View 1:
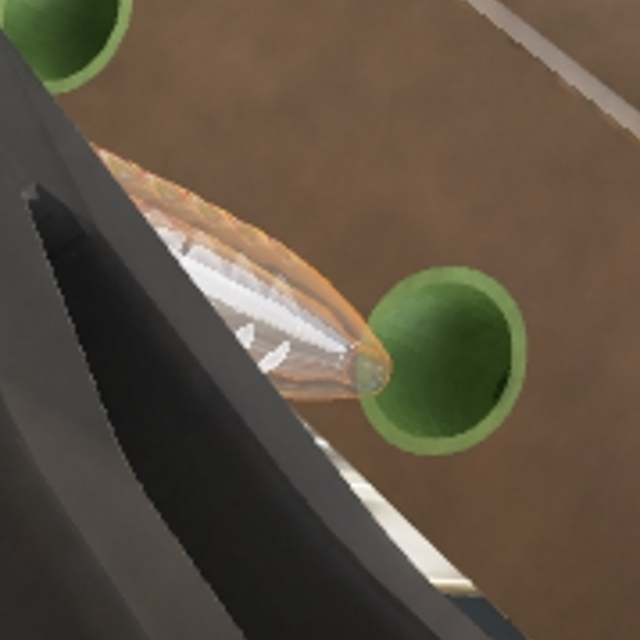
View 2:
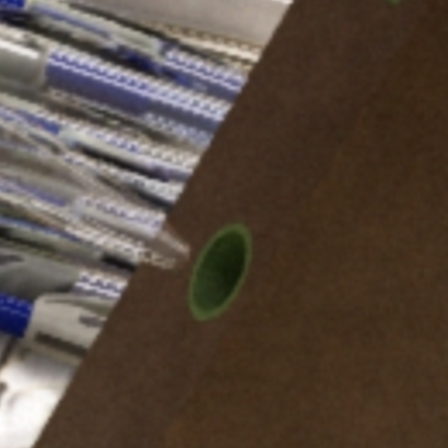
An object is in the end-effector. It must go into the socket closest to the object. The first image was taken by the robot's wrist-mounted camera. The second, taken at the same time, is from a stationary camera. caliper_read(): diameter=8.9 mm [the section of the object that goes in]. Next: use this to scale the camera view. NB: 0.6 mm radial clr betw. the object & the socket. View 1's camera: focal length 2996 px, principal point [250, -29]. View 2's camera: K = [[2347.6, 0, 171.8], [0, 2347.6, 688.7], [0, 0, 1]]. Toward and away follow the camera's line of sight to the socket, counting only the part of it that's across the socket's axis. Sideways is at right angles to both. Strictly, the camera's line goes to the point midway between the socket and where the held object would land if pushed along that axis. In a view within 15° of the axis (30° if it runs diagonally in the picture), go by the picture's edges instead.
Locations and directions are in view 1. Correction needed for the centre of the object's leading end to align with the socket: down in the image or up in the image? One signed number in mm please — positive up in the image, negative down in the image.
+2.4
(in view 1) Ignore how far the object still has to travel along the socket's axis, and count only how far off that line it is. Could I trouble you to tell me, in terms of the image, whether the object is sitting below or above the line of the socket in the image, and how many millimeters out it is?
Below, 2.4 mm
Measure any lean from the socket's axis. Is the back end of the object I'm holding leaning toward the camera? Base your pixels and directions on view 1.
Yes.
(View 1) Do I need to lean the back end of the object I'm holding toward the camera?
No.
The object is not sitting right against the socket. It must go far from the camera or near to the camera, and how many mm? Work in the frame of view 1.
Near to the camera, by 0.6 mm.
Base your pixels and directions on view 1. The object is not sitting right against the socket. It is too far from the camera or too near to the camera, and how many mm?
Too far from the camera, by 0.6 mm.
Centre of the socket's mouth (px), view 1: [440, 359]
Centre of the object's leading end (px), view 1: [365, 368]
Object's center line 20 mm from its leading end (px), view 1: [217, 300]
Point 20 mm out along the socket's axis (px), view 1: [280, 287]
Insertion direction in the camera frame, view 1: [0.51, 0.31, 0.80]
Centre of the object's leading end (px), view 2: [180, 257]
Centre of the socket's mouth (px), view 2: [219, 271]
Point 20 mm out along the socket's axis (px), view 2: [80, 205]
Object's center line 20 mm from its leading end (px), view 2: [42, 175]
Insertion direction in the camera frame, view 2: [0.80, 0.28, 0.53]
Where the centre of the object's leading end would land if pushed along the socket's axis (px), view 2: [227, 279]
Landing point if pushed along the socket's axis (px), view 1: [417, 391]
